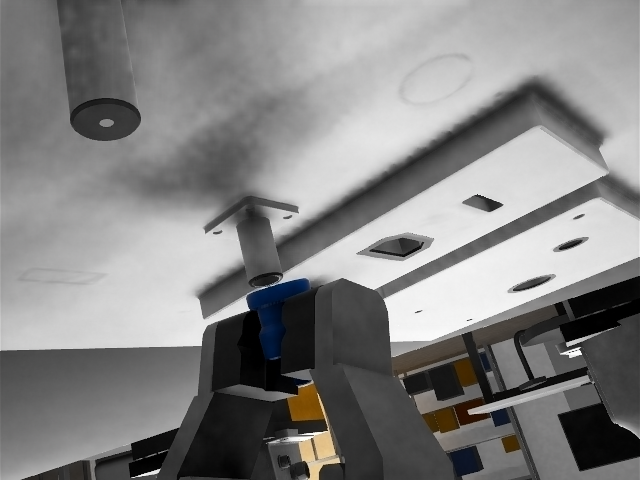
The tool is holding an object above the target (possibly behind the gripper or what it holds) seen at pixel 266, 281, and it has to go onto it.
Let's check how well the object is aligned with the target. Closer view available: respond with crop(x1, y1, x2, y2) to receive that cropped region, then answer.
crop(180, 210, 370, 400)
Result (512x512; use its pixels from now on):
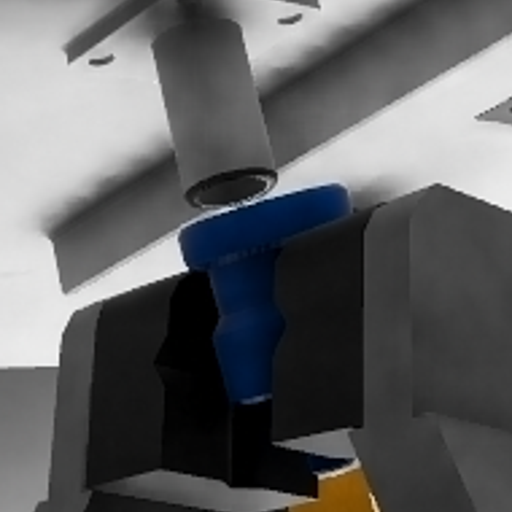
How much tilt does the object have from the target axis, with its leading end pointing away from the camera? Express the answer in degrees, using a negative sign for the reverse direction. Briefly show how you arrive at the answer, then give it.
If it were straight, the object would be seen about 72° from end-on
It's seen about 86° from end-on
Its rear end leans 86 - 72 = 14° further from the camera, so its leading end points nearer to the camera
Answer: -14
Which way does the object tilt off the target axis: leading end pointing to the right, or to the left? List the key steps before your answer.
Leading end at [260, 207]
20 mm back along its center line: [327, 443]
If it were straight, that would be at [317, 443]
The difference has a component of 10.0 px to the right
At about 12.54 px/mm, that's 10.0 / 12.54 = 0.8 mm
Its rear end leans asin(0.8 / 20) = 2° that way, so its leading end points to the left
Answer: left
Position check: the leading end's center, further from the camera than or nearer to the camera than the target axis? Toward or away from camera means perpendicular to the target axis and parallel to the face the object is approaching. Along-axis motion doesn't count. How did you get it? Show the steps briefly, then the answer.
Leading end at [260, 207], target at [232, 192]
Gap along the axis ≈ 4.0 mm
Pushed straight on, it lands at [250, 162]
Its miss has a component of 24.9 px nearer to the camera
Scale that way ≈ 3.8 px/mm
Offset = 24.9 / 3.8 = 6.6 mm
Answer: nearer
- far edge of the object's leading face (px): [260, 213]
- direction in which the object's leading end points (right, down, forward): [-0.28, -0.95, 0.13]
